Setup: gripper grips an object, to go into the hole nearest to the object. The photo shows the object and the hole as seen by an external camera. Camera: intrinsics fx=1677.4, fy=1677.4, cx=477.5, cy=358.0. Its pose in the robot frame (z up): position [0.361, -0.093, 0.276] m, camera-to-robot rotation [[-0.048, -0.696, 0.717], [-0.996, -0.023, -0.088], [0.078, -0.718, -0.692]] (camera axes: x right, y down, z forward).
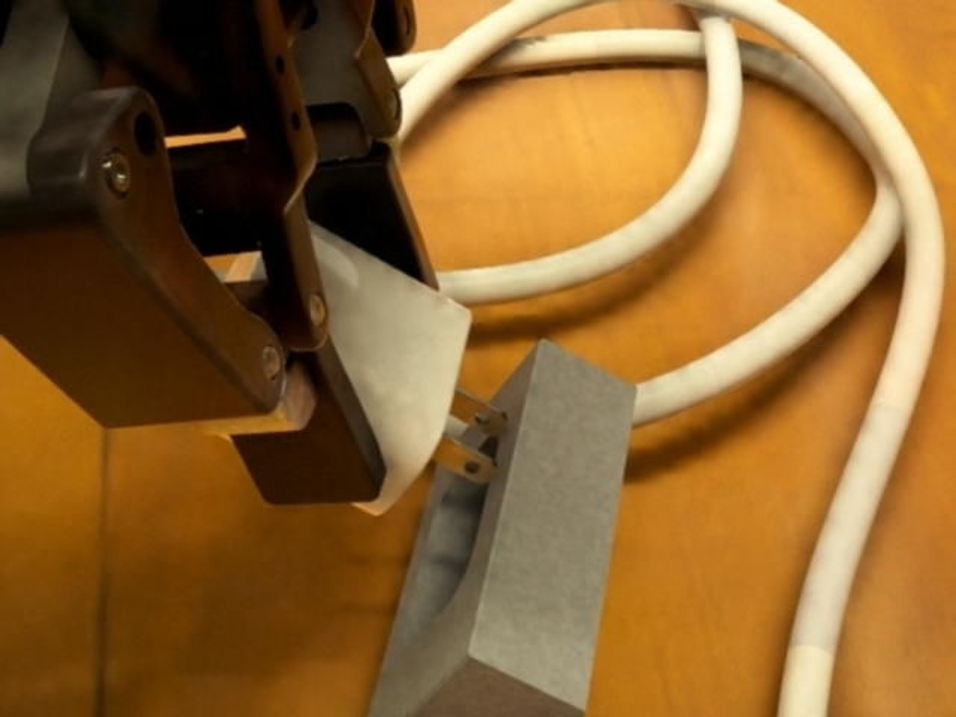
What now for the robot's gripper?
Swing the object's tail end 3 deg away from the camera, pivoting on its leading end. Shift the object 18.3 mm down in the image and 3.6 mm away from the camera. Then guide it straight in.
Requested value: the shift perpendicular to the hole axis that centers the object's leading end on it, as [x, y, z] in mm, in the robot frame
[-9.3, 8.4, -13.9]
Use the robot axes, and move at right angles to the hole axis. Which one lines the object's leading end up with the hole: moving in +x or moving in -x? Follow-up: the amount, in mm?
9.3 mm -x
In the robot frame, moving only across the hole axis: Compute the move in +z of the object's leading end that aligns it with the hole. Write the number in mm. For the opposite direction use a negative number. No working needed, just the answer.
-13.9
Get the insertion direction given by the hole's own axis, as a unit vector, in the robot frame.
[-0.21, -0.89, -0.40]
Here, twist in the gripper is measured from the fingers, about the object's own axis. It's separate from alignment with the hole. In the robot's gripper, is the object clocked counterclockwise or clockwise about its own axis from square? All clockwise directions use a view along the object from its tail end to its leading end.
counterclockwise
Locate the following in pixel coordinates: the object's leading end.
(498, 451)
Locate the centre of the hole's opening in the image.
(451, 537)
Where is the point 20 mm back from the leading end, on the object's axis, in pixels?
(406, 401)
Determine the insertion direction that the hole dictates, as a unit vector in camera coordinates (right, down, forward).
[0.87, 0.45, 0.21]
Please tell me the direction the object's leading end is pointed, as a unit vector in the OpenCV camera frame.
[0.85, 0.47, 0.25]
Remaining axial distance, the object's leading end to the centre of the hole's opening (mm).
0.2 mm
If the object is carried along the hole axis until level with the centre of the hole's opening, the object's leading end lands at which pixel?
(499, 451)
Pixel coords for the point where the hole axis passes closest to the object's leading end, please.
(450, 536)
